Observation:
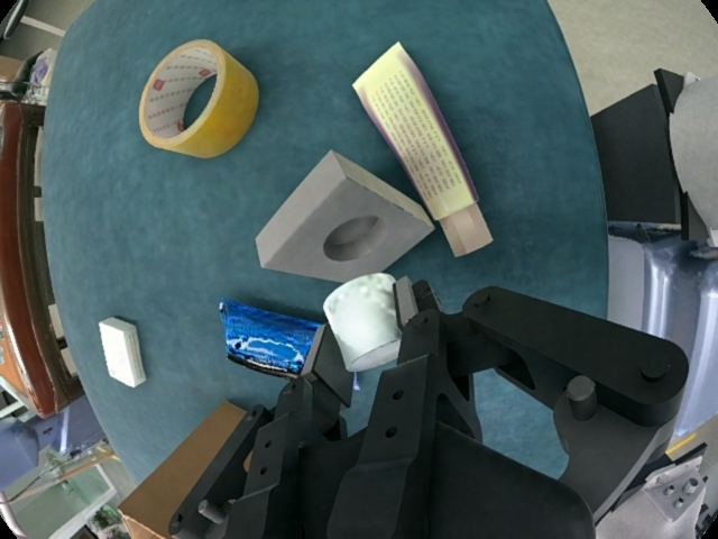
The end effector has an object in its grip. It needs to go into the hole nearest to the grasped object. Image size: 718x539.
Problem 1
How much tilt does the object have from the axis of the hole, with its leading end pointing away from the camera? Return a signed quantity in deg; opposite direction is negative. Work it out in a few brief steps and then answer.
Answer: If it were straight, the object would be seen about 67° from end-on
It's seen about 66° from end-on
Its back end leans 67 - 66 = 1° closer to the camera, so its leading end points farther from the camera
Final answer: 1

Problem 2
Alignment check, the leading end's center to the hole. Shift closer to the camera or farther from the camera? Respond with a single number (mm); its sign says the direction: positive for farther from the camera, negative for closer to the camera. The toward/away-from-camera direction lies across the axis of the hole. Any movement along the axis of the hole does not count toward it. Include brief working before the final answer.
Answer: Leading end at (359, 295), hole at (356, 240)
Gap along the axis ≈ 31.7 mm
Pushed straight in, it lands at (337, 241)
Its miss has a component of 6.4 px closer to the camera
Scale that way ≈ 1.1 px/mm
Offset = 6.4 / 1.1 = 5.8 mm
Final answer: 5.8
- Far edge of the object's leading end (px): (366, 307)
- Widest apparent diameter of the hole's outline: 69 px
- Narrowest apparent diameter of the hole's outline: 38 px
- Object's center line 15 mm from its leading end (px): (372, 324)
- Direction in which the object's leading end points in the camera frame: [-0.36, -0.80, 0.48]
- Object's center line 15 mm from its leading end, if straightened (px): (372, 324)
